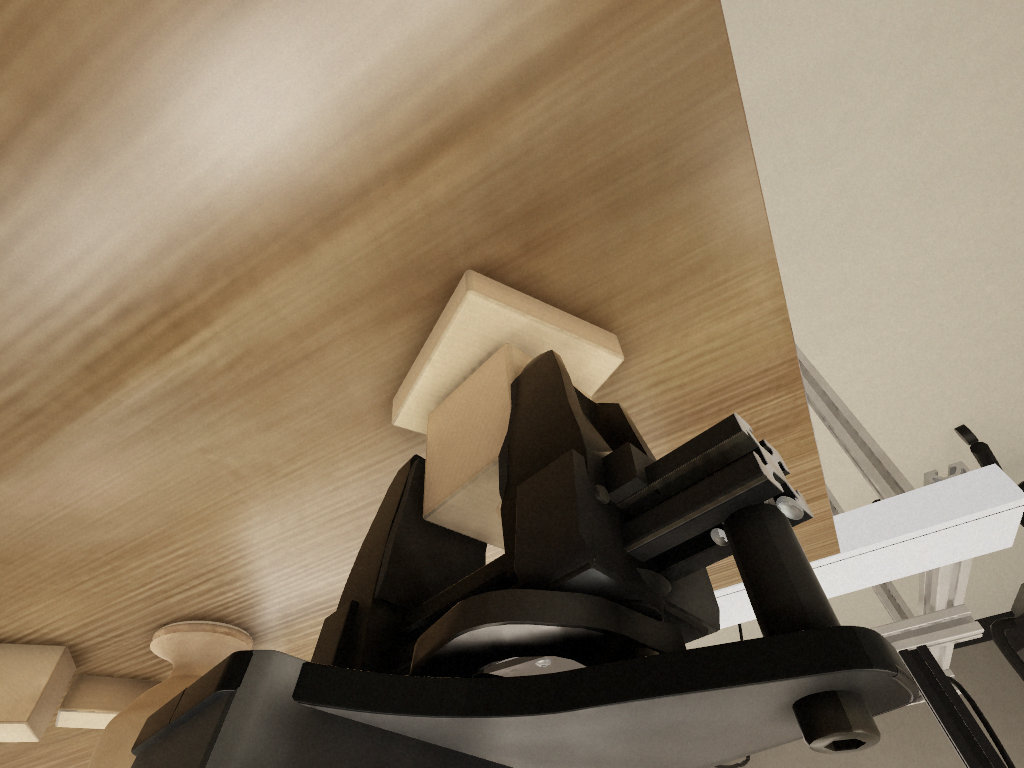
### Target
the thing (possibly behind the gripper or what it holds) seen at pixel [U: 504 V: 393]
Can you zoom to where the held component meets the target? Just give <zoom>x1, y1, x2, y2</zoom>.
<zoom>270, 220, 720, 670</zoom>
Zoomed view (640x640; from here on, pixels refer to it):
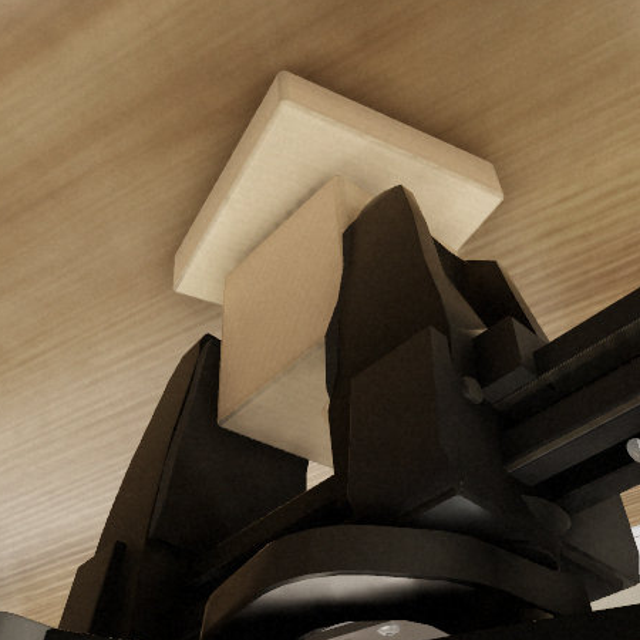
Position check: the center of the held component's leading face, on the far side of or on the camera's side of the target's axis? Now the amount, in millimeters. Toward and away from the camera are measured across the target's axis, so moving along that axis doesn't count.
Far side, 1.9 mm
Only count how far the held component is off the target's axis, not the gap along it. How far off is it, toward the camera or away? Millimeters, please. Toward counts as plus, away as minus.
-1.9 mm
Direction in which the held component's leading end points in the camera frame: [-0.09, -0.68, 0.73]
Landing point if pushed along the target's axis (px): (339, 253)
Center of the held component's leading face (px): (341, 265)
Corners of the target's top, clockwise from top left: (282, 98), (509, 196), (369, 350), (168, 292)
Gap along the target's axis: 3.1 mm
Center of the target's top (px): (333, 246)
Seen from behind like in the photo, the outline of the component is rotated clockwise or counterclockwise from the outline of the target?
clockwise
